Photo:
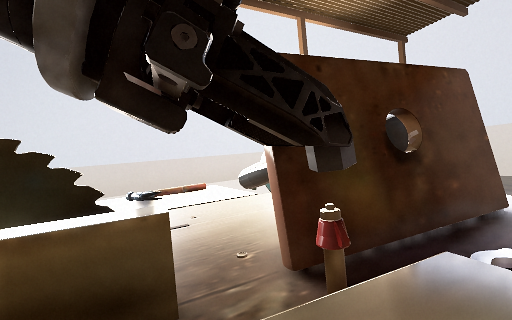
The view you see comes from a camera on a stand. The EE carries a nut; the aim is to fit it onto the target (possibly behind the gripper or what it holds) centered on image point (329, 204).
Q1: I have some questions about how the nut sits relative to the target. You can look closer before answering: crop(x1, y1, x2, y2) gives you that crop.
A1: crop(290, 130, 390, 230)
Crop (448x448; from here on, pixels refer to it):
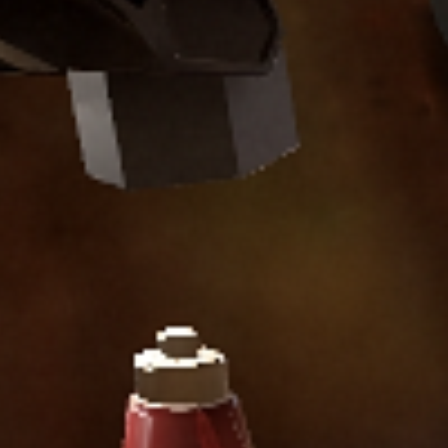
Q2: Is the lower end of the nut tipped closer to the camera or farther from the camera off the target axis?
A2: farther
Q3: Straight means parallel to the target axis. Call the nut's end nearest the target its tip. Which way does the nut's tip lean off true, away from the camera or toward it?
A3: Away
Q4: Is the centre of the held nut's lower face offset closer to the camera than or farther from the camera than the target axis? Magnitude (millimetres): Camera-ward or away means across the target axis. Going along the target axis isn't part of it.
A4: Hard to tell from this view: probably between 9.0 mm closer and 3.0 mm farther. I'd look again from closer, or from another side.
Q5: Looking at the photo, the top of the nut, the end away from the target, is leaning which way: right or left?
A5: left
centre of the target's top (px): x=176, y=332
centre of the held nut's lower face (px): x=189, y=162
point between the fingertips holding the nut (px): x=204, y=27
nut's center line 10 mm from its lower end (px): x=175, y=82
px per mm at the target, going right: 8.4
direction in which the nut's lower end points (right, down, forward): [0.21, 0.96, 0.15]
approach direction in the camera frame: [0.09, 1.00, 0.01]
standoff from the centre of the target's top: 20.9 mm
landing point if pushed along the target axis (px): x=204, y=333
